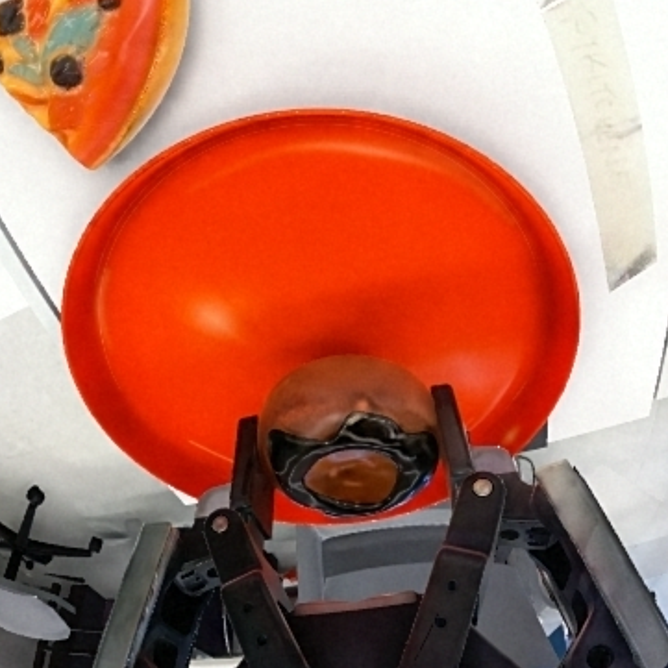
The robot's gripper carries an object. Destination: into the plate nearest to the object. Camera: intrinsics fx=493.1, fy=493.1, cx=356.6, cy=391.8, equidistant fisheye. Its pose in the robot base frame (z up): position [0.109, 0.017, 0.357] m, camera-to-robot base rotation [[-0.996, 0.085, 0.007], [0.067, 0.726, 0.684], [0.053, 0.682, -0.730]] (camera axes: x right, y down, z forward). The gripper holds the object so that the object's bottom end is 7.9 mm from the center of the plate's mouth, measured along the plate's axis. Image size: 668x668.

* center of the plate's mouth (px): (320, 383)
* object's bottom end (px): (348, 416)
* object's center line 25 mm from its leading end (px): (352, 475)
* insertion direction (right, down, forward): [-0.05, -0.68, 0.73]
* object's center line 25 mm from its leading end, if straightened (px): (351, 475)
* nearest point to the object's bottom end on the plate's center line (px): (320, 399)
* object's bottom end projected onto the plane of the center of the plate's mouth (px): (347, 401)
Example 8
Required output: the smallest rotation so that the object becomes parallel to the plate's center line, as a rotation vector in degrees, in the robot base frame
[1, 0, 0]
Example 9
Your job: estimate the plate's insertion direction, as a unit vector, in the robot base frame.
[0.00, 0.00, -1.00]
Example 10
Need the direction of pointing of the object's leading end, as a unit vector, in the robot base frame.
[0.01, -0.02, -1.00]
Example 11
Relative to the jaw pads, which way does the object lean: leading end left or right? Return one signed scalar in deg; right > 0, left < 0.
0
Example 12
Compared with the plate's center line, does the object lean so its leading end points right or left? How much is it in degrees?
0 degrees
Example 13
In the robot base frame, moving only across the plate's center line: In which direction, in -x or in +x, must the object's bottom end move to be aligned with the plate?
+x
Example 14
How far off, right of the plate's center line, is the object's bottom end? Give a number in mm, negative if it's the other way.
+9
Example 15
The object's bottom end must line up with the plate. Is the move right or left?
left
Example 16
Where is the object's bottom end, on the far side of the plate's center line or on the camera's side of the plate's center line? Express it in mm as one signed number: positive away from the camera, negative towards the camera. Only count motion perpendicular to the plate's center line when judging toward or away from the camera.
+9
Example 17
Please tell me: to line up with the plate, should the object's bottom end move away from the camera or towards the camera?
towards
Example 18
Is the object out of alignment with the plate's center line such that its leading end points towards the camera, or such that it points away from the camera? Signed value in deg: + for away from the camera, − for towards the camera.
-1
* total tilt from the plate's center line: 1 degree
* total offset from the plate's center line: 13 mm
